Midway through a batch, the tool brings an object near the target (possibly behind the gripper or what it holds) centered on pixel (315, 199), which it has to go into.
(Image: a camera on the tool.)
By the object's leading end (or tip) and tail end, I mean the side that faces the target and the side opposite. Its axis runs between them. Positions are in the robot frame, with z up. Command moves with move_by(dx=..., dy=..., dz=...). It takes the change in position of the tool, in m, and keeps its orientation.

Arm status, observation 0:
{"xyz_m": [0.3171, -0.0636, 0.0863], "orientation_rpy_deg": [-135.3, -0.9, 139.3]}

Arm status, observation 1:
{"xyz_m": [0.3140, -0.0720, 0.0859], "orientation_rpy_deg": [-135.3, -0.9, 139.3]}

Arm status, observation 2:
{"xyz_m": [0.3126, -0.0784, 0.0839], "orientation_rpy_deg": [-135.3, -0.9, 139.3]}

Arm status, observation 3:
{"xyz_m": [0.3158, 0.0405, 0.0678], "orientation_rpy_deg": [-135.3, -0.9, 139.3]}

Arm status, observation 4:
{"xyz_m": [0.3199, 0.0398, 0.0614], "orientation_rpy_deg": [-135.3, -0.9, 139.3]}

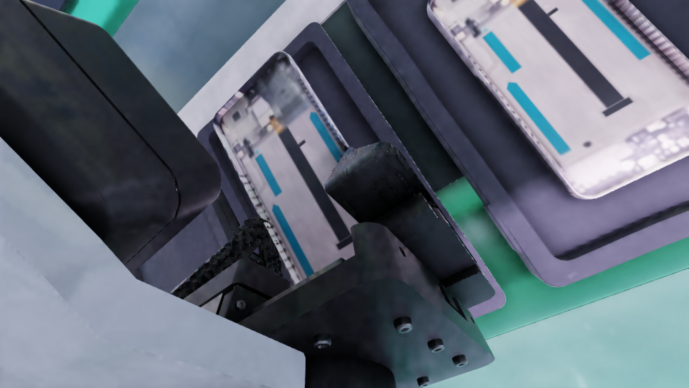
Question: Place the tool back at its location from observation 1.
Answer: move_by(dx=-0.0059, dy=-0.1118, dz=0.0245)

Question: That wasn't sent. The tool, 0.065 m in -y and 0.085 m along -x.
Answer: move_by(dx=-0.0850, dy=-0.0650, dz=0.0000)
